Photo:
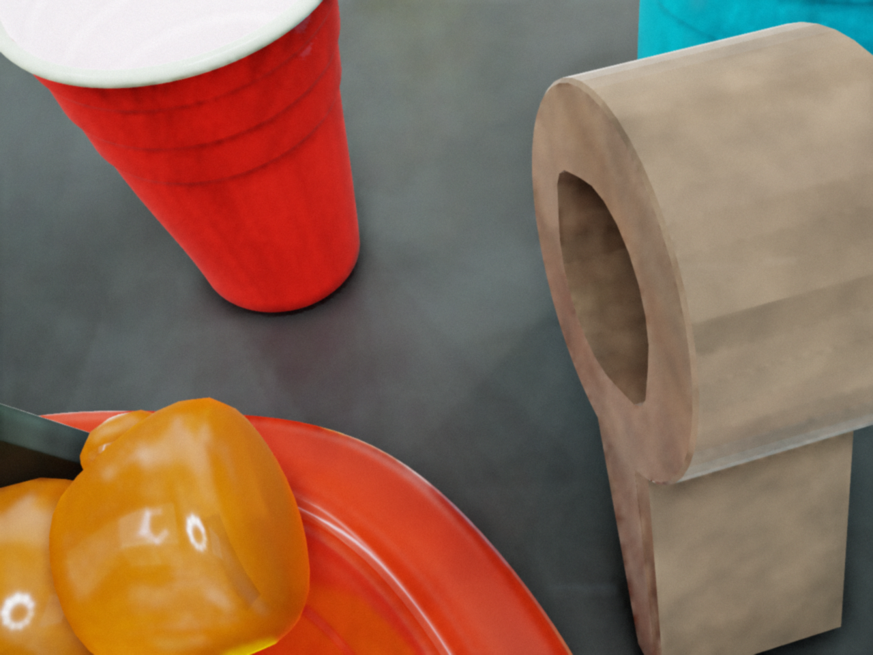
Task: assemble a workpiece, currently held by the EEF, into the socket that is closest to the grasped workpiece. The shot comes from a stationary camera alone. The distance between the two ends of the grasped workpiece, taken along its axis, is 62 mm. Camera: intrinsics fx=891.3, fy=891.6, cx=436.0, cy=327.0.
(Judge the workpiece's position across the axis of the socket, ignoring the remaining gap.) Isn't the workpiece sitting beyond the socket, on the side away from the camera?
No
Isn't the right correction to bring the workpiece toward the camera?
No
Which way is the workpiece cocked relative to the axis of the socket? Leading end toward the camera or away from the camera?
toward
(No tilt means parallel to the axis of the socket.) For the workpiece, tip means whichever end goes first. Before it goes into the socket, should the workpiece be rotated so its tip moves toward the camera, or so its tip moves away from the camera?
It should be rotated so its tip moves away from the camera.
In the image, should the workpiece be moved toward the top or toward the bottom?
Top
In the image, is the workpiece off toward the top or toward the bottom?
Bottom
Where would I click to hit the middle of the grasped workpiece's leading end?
(272, 499)
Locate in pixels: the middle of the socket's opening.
(598, 285)
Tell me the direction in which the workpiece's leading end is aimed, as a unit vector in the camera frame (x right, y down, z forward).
[0.91, -0.40, -0.05]
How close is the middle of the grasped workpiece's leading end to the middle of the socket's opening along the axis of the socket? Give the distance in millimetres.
58.0 mm
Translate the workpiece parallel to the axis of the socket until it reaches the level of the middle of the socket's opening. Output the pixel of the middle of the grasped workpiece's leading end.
(663, 388)
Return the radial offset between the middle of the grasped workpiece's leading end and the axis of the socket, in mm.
24.6 mm
